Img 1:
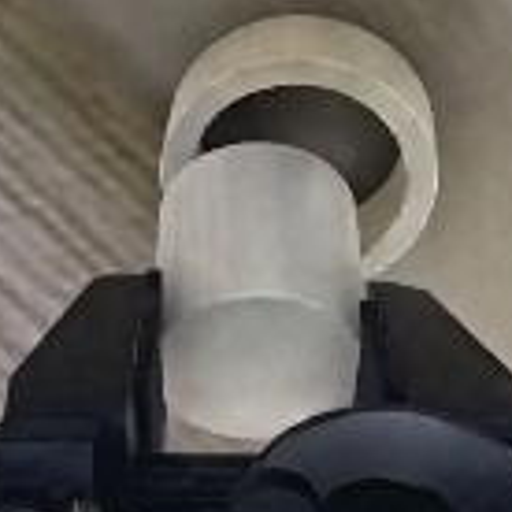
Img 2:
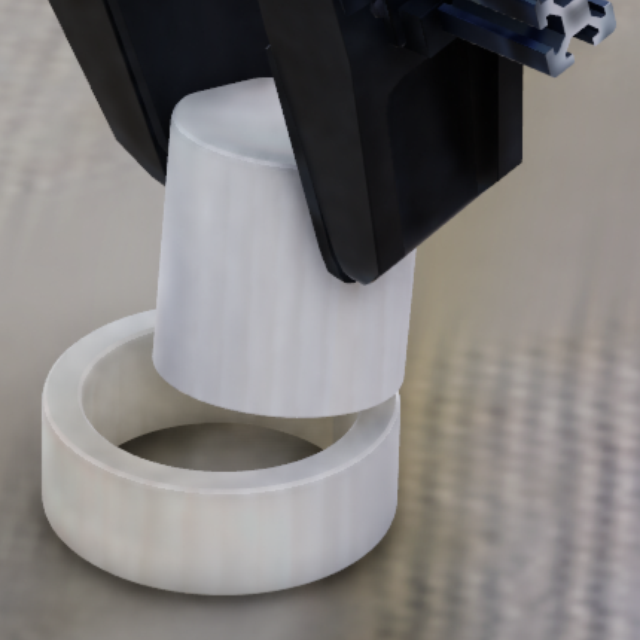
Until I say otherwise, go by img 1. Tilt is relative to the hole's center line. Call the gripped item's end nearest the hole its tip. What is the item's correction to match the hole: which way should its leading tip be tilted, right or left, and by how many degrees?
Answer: Right, 5 degrees

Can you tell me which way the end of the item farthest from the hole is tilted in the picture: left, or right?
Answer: Right

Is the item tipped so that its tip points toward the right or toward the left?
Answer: Its tip points toward the left.

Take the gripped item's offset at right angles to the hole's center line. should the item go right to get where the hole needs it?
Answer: yes

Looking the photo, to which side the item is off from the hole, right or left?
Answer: Left

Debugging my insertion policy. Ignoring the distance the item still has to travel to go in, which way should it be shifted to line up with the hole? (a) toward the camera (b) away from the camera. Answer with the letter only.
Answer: a

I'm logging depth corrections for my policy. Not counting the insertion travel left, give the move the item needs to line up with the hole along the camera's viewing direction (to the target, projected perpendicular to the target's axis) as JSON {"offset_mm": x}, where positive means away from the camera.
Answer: {"offset_mm": -4}

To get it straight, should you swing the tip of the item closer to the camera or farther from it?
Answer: farther

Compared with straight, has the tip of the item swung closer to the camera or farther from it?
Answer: closer

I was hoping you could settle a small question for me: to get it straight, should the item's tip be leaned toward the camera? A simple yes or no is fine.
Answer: No
